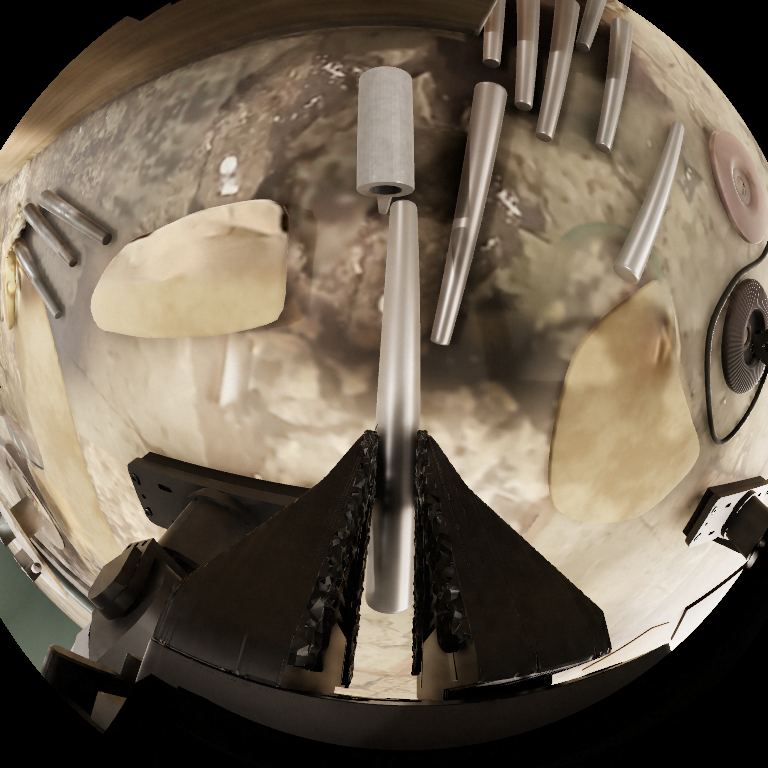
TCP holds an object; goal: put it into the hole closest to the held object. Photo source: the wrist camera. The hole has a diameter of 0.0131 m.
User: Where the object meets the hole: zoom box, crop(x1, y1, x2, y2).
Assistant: crop(330, 160, 470, 300)
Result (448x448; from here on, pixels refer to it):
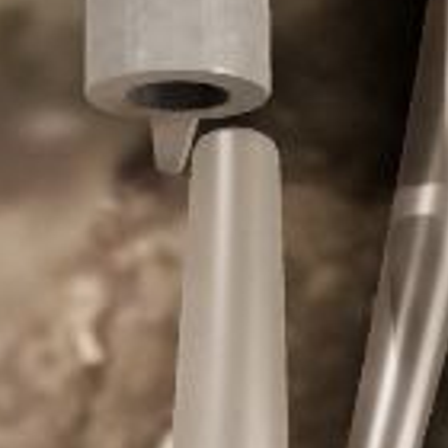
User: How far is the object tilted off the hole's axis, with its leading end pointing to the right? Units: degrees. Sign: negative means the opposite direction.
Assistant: +1
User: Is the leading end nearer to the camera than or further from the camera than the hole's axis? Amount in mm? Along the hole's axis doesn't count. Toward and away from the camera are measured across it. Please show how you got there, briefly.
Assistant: Leading end at [235, 148], hole at [177, 96]
Gap along the axis ≈ 6.8 mm
Pushed straight in, it lands at [235, 97]
Its miss has a component of 0.7 px further from the camera
Scale that way ≈ 2.27 px/mm
Offset = 0.7 / 2.27 = 0.3 mm
Final answer: further, 0.3 mm
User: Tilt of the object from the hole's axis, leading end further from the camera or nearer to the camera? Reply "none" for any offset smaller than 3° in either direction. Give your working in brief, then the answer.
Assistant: If it were straight, the object would be seen about 76° from end-on
It's seen about 54° from end-on
Its rear end leans 76 - 54 = 22° nearer to the camera, so its leading end points further from the camera
Final answer: further
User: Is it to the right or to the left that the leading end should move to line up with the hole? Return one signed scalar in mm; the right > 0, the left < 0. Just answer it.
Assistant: -7.0
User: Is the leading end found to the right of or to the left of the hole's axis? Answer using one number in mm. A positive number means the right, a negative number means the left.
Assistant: +7.0
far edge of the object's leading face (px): [234, 171]
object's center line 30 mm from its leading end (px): [231, 365]
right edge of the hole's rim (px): [232, 96]
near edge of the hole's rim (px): [176, 80]
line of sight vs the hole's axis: 73°
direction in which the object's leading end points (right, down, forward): [0.04, -1.00, 0.05]
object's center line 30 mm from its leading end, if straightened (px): [235, 384]
